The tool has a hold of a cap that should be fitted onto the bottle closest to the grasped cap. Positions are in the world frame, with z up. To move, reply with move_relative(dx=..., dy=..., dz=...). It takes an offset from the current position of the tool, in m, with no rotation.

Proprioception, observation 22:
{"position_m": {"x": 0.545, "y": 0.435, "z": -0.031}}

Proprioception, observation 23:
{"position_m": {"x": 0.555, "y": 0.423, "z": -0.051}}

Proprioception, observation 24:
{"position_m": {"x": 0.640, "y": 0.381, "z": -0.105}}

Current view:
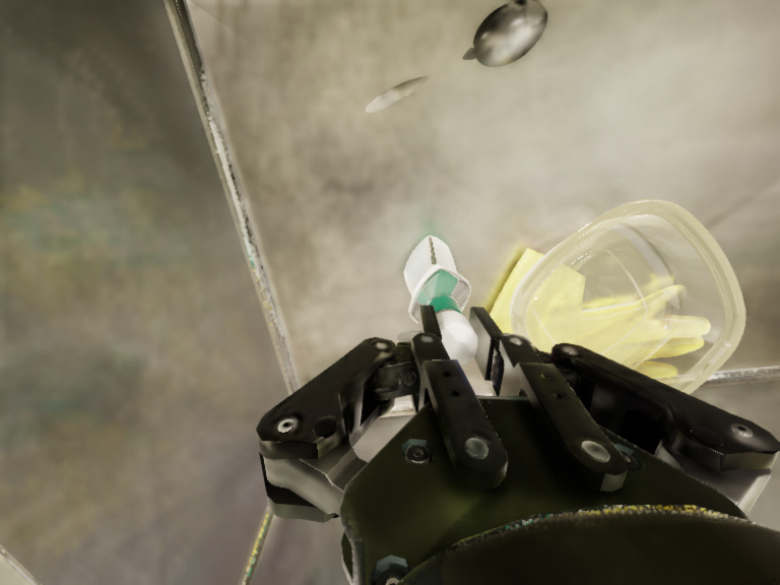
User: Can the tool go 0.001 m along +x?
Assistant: move_relative(dx=0.001, dy=0.000, dz=0.000)
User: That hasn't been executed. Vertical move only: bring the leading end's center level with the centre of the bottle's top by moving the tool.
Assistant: move_relative(dx=0.000, dy=0.000, dz=-0.012)
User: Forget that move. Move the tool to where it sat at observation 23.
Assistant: move_relative(dx=-0.085, dy=0.042, dz=0.054)
